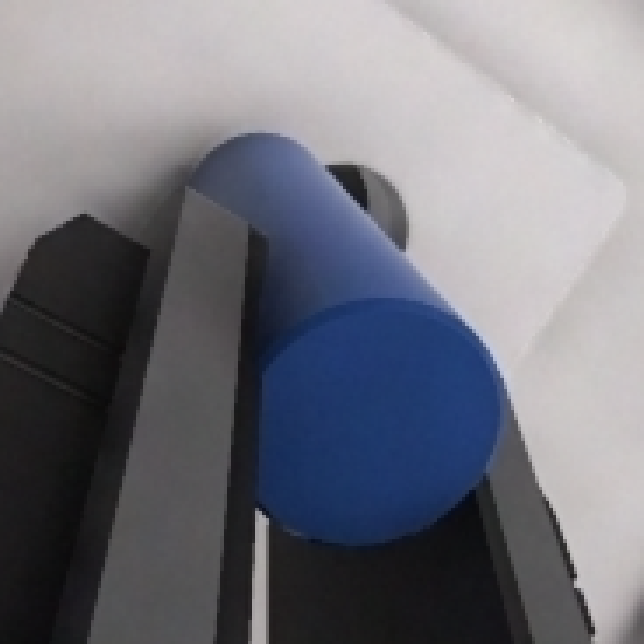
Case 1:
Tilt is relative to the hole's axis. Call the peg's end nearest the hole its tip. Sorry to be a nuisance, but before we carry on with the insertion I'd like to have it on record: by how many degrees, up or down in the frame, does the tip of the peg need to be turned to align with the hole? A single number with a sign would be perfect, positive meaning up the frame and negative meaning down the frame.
-2°
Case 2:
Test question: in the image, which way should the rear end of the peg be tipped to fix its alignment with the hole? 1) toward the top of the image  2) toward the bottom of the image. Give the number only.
1
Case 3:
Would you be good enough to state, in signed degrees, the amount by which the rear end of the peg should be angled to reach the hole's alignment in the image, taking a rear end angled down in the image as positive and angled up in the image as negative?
-2°
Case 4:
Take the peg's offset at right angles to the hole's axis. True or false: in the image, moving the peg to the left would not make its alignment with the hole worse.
False
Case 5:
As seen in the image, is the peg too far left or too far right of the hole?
Too far left
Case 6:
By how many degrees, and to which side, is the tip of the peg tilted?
5° to the right
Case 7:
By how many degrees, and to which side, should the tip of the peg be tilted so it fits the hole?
5° to the left
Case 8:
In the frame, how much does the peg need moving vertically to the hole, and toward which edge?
4.8 mm, toward the bottom edge
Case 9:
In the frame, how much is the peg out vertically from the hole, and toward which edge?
4.8 mm, toward the top edge
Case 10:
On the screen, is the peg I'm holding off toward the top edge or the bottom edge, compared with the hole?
top
